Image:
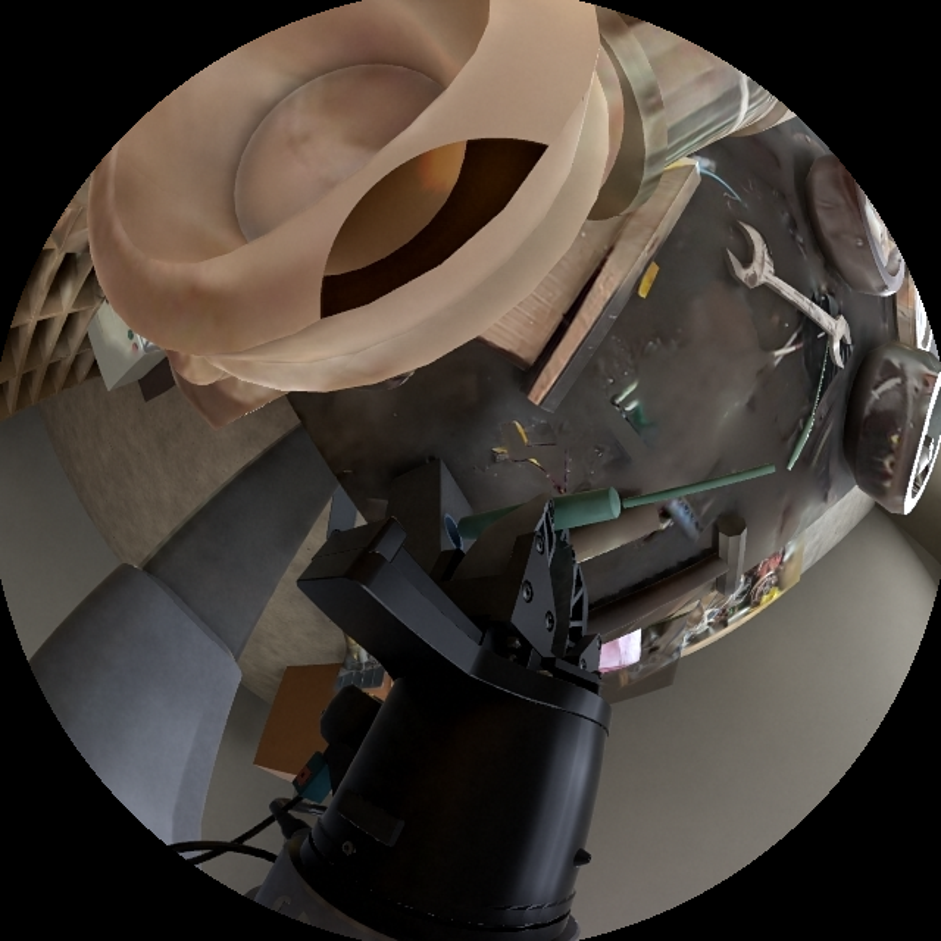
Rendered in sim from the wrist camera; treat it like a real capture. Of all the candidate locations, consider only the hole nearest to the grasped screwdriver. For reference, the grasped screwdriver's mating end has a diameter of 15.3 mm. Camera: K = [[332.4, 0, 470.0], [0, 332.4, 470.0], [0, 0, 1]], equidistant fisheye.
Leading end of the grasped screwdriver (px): (461, 528)
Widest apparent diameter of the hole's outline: 34 px
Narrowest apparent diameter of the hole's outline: 10 px
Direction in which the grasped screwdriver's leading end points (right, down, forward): [-0.75, 0.23, 0.62]
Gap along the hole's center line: 5 mm
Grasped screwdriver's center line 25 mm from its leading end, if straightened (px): (500, 513)
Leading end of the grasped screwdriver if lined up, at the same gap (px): (461, 529)
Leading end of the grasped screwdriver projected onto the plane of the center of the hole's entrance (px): (453, 532)
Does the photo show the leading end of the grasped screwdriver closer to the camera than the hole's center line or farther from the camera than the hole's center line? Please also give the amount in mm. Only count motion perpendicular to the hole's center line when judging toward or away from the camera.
Can't tell exactly from this view: somewhere between 9 mm closer and 4 mm farther. A closer look or another angle would help.
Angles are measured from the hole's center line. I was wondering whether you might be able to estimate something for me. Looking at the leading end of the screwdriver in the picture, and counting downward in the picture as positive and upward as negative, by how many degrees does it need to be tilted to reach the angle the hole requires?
+10°
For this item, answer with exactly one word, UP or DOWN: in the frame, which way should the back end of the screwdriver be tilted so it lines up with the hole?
UP
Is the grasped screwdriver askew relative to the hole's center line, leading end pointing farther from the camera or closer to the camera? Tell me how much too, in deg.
28° farther
